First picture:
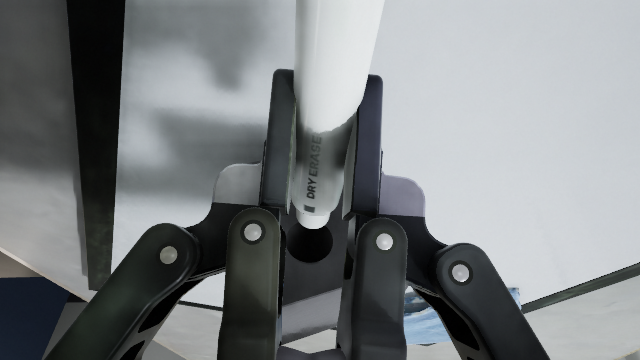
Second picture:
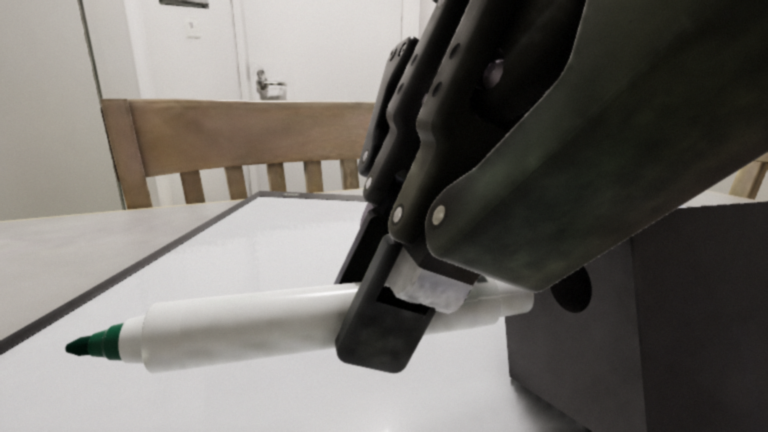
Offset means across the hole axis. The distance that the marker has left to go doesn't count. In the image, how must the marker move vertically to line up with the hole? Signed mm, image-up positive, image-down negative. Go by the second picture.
+1.2 mm
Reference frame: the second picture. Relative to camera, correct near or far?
Near
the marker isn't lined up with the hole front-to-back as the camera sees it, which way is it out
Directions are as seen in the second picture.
back, away from the camera
